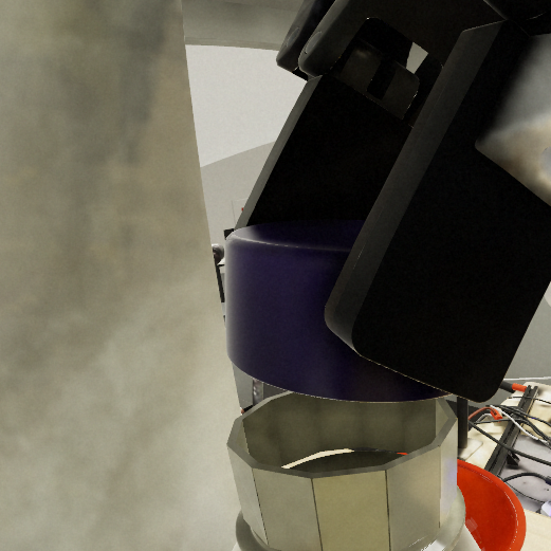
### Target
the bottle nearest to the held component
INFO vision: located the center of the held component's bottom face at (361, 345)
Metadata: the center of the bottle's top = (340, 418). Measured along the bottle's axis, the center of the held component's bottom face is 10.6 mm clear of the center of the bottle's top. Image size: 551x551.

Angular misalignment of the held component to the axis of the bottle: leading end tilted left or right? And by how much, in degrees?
8° left
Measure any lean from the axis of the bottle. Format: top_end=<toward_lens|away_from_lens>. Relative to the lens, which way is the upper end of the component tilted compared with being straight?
top_end=toward_lens
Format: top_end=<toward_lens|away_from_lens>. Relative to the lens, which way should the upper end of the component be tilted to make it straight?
top_end=away_from_lens
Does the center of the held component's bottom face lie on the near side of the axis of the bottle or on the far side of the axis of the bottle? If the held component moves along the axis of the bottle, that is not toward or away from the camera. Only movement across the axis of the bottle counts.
Far side
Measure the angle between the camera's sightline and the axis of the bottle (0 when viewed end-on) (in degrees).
66
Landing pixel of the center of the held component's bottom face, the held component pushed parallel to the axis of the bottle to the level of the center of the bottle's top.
(367, 407)
